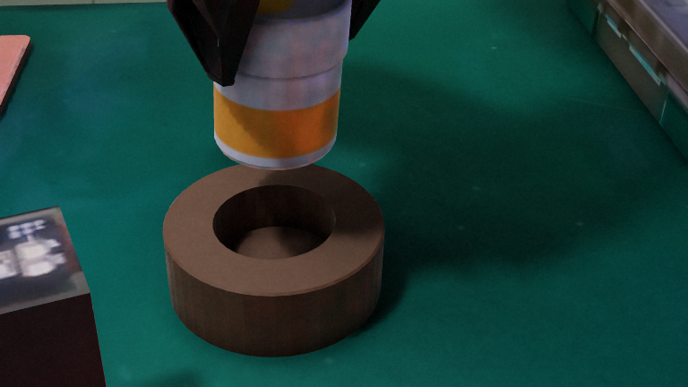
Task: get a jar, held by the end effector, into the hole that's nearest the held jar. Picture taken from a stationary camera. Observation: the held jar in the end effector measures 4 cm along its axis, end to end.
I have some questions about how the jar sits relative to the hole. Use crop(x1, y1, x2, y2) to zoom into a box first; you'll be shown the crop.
crop(140, 0, 520, 380)
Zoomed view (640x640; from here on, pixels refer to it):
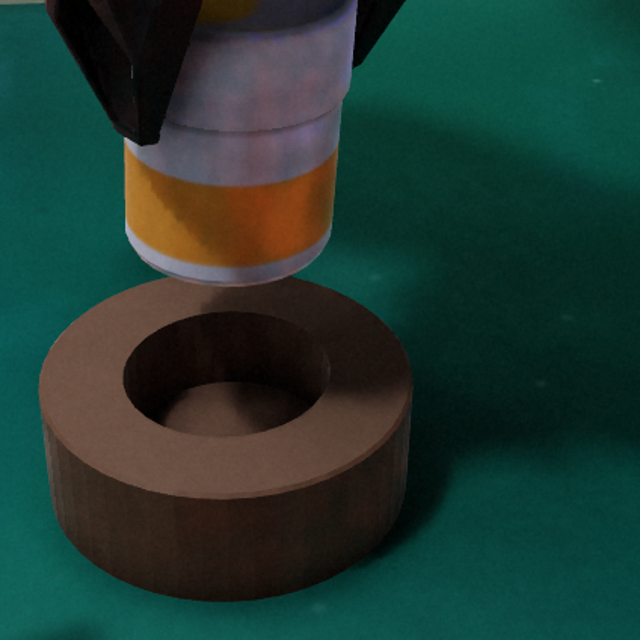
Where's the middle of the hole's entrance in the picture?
(227, 370)
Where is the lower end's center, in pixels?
(229, 231)
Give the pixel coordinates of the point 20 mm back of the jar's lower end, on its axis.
(231, 113)
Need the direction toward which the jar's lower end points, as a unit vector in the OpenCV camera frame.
[-0.07, 0.81, 0.59]
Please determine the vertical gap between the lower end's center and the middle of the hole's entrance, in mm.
21.8
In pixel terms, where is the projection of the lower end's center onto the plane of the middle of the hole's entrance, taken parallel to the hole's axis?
(231, 347)
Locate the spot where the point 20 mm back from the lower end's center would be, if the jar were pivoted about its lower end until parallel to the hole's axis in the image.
(226, 112)
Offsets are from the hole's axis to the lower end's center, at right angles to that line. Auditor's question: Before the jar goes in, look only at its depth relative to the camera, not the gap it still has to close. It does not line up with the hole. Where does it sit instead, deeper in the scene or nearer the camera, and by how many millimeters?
Deeper in the scene, 6.2 mm
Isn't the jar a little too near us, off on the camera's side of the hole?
No
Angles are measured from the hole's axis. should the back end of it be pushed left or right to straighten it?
left
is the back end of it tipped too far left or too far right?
right
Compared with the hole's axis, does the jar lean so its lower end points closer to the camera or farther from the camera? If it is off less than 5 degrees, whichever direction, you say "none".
none
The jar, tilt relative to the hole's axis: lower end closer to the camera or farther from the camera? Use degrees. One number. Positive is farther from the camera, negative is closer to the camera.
+1
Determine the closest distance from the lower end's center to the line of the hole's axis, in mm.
6.2
